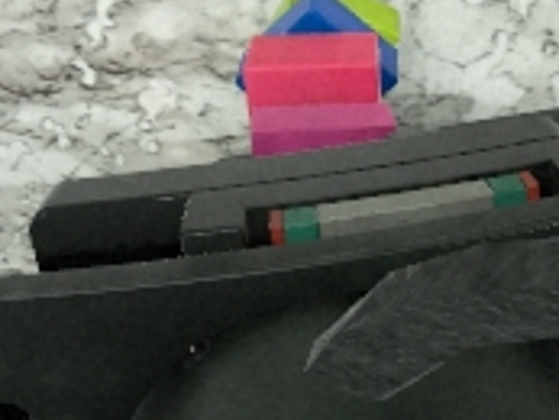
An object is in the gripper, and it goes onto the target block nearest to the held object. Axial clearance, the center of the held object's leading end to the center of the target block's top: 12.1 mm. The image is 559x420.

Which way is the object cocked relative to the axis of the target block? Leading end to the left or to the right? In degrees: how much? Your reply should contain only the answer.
5° left
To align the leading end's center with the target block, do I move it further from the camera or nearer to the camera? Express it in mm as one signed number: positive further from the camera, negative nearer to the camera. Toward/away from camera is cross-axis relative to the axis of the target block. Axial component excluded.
-3.8
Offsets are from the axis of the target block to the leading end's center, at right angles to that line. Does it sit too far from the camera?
Yes.
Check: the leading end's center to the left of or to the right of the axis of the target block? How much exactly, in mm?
3.1 mm right
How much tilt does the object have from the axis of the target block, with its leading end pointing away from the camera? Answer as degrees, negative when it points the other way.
15
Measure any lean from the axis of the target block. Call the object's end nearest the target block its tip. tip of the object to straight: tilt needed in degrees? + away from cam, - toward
-15°
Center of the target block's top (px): (313, 120)
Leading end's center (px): (321, 167)
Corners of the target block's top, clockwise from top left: (240, 67), (377, 64), (381, 169), (255, 170)
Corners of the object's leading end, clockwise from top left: (251, 106), (388, 101), (387, 223), (257, 228)
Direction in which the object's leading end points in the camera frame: [-0.05, -0.23, 0.97]
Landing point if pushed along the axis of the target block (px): (325, 135)
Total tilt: 16°
